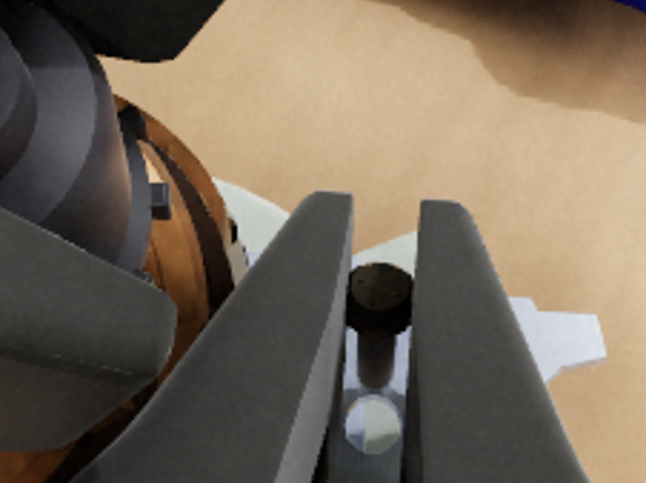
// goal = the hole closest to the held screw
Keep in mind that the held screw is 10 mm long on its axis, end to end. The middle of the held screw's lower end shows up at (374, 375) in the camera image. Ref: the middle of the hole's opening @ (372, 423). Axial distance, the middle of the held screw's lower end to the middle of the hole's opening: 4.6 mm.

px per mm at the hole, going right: 13.7
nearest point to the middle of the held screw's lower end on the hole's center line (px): (374, 402)
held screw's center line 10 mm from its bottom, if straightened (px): (379, 322)
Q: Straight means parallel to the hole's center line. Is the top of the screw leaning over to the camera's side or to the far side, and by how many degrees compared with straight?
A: To the far side, 16 degrees.
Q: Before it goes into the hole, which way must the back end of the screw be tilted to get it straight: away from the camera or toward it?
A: The back end must be tilted 16° toward the camera.
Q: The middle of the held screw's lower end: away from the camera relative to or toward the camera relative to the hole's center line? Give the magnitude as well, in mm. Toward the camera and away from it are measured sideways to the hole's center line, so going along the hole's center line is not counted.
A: 2 mm away
